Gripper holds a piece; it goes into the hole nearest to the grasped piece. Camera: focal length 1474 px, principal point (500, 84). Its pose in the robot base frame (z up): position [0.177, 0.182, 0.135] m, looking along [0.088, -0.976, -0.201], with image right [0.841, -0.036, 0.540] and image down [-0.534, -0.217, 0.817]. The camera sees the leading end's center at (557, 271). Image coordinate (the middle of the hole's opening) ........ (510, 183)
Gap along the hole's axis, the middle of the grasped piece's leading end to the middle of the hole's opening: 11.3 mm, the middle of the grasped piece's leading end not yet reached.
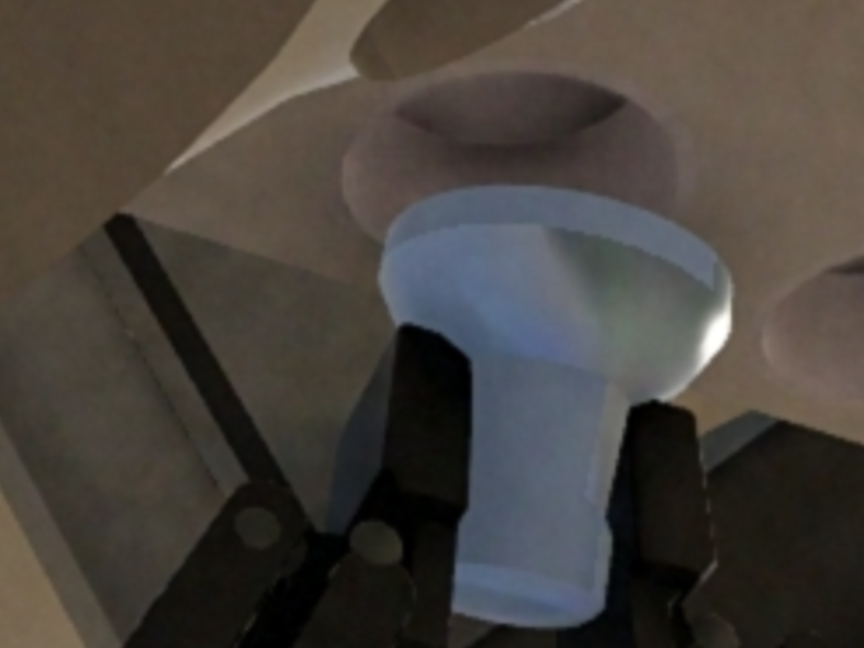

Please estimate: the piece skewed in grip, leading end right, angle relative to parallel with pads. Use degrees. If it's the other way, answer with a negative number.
0
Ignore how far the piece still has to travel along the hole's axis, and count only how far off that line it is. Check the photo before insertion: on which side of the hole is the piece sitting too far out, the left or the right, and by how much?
The right, 4.5 mm
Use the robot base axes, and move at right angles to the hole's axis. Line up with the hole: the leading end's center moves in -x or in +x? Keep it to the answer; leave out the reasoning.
-x
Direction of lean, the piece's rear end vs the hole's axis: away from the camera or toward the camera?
away
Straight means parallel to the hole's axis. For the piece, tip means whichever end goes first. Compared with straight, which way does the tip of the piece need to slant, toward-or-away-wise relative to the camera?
Away from the camera
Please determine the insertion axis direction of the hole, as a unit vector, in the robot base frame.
[0.44, -0.48, -0.76]
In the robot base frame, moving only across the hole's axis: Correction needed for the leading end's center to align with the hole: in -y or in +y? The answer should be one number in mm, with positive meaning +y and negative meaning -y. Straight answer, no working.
0.1
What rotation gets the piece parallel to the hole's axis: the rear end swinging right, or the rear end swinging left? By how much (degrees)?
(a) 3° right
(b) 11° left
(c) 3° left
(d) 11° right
d
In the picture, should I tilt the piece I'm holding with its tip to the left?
Yes
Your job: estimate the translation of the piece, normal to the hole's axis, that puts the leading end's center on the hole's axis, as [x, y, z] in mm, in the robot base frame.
[-3.8, 0.1, -2.3]
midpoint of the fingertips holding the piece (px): (514, 420)
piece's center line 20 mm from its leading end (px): (527, 463)
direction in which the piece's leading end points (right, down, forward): [0.16, -0.83, 0.53]
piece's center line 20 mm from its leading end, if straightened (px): (566, 453)
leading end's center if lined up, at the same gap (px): (513, 273)
